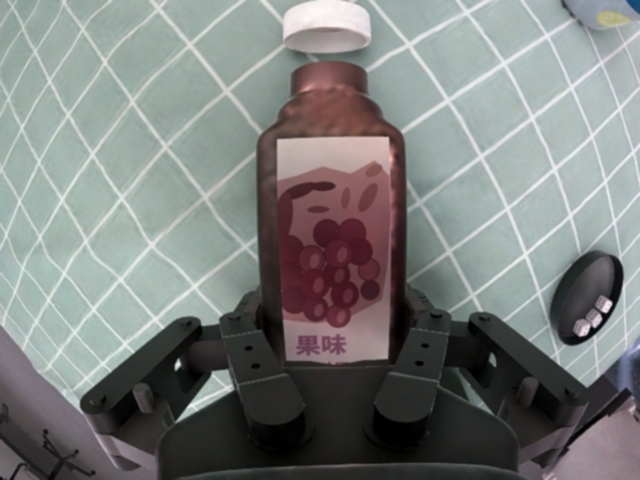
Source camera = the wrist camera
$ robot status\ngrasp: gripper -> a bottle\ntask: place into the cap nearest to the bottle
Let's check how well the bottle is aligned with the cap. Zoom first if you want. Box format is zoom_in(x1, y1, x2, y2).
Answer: zoom_in(100, 0, 480, 380)
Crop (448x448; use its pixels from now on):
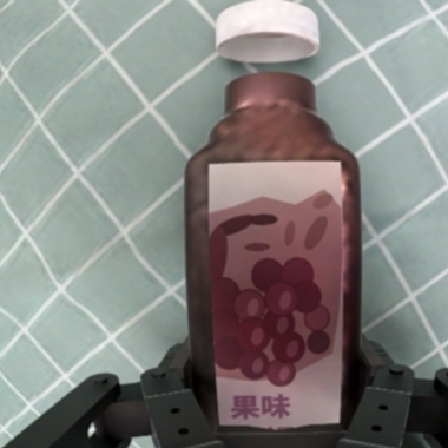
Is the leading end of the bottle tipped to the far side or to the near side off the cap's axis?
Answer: Far side
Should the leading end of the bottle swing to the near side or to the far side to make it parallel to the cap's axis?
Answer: Near side
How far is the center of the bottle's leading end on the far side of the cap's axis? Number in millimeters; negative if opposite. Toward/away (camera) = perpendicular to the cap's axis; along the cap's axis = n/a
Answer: 0
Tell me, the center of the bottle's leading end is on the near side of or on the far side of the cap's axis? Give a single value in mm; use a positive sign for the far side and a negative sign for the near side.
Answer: 0
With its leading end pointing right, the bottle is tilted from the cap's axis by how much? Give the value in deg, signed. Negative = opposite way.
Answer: -1
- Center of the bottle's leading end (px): [269, 92]
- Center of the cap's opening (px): [267, 49]
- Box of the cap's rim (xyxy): [221, 33, 314, 61]
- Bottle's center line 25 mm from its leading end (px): [271, 151]
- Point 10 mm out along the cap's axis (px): [268, 72]
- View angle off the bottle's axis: 65 deg
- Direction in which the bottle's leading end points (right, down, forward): [-0.03, -1.00, -0.08]
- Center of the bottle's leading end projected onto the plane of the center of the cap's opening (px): [268, 49]
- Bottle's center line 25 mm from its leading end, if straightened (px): [271, 153]
